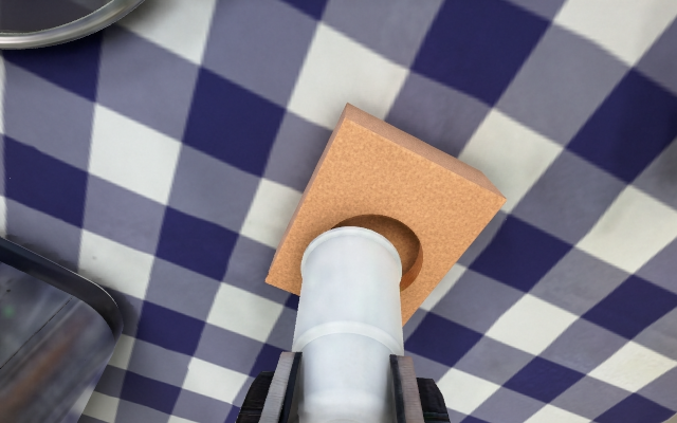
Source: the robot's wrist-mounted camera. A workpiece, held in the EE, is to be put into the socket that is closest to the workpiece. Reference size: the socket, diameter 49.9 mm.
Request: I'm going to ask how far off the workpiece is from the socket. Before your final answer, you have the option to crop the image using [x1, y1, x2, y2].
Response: [150, 73, 500, 423]
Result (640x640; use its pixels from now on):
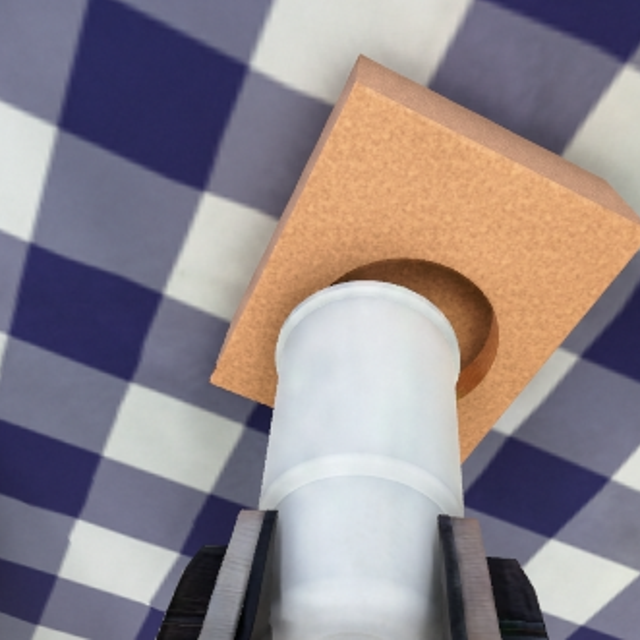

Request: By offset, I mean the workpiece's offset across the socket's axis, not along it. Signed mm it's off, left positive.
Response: 9 mm

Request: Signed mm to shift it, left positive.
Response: -9 mm

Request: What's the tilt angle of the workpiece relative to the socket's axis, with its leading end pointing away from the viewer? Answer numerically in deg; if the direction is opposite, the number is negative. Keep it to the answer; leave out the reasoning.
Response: 0

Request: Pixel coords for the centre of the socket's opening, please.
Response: (401, 342)

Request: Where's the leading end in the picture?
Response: (367, 356)

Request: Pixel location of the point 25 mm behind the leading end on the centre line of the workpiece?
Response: (364, 430)

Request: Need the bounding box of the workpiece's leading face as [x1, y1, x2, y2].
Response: [277, 279, 458, 424]

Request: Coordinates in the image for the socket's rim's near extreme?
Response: (401, 257)

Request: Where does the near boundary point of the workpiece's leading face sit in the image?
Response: (364, 279)

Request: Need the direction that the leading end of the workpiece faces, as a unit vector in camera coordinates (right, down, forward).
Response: [0.06, -0.48, 0.88]

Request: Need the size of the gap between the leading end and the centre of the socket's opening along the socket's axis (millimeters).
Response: 7

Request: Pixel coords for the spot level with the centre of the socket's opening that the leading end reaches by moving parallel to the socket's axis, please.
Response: (367, 339)
